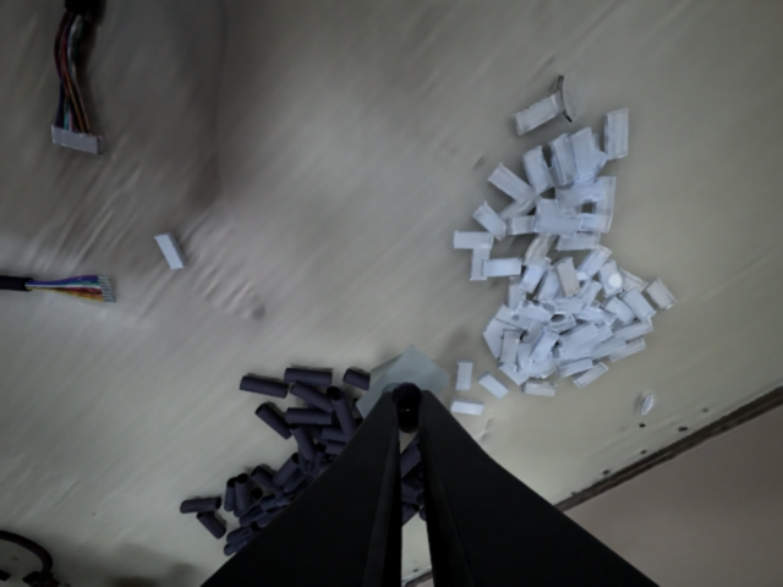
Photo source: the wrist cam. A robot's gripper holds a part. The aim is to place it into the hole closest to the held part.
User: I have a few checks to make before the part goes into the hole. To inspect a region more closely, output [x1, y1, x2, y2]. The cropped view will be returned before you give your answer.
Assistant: [320, 360, 500, 540]
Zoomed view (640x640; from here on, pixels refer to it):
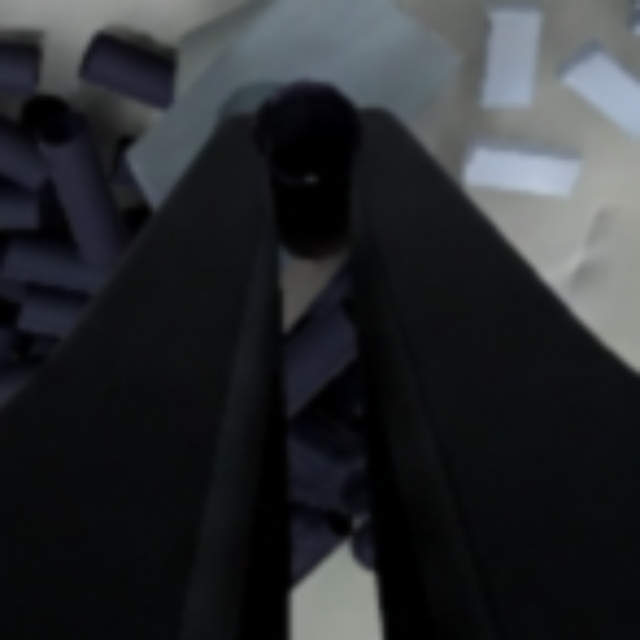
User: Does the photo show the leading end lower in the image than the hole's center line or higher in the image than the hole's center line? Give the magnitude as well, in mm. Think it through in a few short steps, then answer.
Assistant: Leading end at (313, 214), hole at (266, 132)
Gap along the axis ≈ 8.4 mm
Pushed straight in, it lands at (313, 237)
Its miss has a component of 106.0 px down in the image
Scale that way ≈ 12.87 px/mm
Offset = 106.0 / 12.87 = 8.2 mm
Final answer: 8.2 mm lower
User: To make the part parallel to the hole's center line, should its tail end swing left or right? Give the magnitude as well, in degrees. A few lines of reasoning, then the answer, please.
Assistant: Leading end at (313, 214)
20 mm back along its center line: (307, 134)
If it were straight, that would be at (313, 141)
The difference has a component of 5.2 px left
At about 17.31 px/mm, that's 5.2 / 17.31 = 0.3 mm
Its tail end leans asin(0.3 / 20) = 1° that way, so its leading end points right
Final answer: 1° right
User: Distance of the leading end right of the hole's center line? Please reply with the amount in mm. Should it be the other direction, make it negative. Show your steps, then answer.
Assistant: Leading end at (313, 214), hole at (266, 132)
Gap along the axis ≈ 8.4 mm
Pushed straight in, it lands at (313, 237)
Its miss has a component of 45.1 px right
Scale that way ≈ 12.54 px/mm
Offset = 45.1 / 12.54 = 3.6 mm
Final answer: +3.6
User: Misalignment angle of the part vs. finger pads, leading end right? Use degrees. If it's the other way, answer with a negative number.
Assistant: 0
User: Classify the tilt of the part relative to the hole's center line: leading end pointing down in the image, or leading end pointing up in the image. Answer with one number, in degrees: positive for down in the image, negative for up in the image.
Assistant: +1
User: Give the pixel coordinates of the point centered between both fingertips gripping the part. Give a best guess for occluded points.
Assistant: (311, 190)
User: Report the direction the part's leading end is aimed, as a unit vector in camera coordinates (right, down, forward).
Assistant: [0.06, 0.55, 0.83]
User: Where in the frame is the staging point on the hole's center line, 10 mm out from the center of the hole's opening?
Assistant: (261, 95)
